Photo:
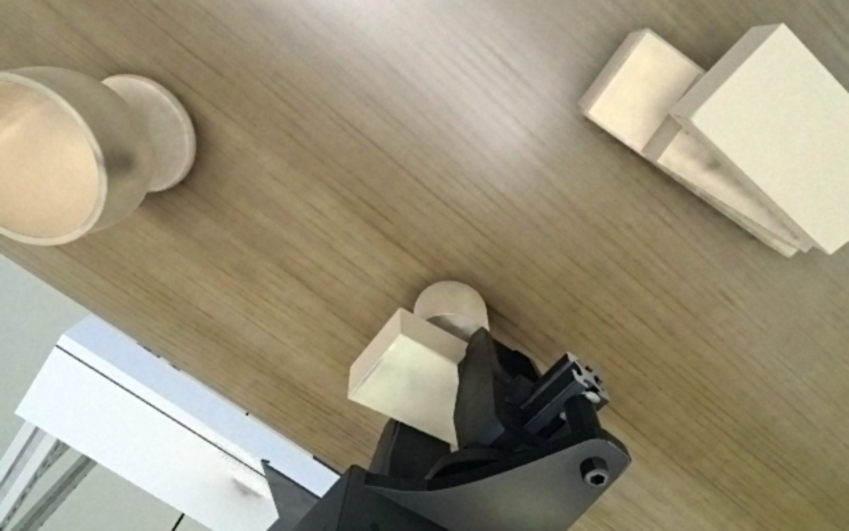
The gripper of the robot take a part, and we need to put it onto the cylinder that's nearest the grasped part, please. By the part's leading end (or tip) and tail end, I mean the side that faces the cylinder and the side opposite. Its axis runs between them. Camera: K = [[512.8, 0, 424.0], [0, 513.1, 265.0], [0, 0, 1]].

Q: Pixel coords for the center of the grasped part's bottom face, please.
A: x=449, y=375
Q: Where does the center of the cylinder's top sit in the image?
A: x=450, y=351
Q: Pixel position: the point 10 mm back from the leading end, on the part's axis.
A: x=451, y=396
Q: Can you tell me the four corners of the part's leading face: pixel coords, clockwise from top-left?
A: x=399, y=305, x=543, y=382, x=490, y=433, x=349, y=367
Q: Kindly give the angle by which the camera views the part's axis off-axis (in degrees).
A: 43
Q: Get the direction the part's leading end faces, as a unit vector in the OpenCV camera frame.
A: [-0.05, -0.51, 0.86]
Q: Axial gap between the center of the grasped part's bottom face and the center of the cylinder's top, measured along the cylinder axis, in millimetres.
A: 6.8 mm
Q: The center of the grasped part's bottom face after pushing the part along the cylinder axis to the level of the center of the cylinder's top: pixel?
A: x=449, y=364
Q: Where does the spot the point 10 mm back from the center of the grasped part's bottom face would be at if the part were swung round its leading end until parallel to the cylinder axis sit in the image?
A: x=448, y=392
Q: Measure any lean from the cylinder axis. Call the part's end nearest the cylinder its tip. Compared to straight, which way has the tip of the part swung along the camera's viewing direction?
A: Toward the camera
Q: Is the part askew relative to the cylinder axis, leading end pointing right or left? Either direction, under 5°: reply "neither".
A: Left
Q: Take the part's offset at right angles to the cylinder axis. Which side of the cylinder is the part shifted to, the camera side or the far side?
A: The far side, 5.5 mm.
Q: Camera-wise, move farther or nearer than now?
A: Nearer
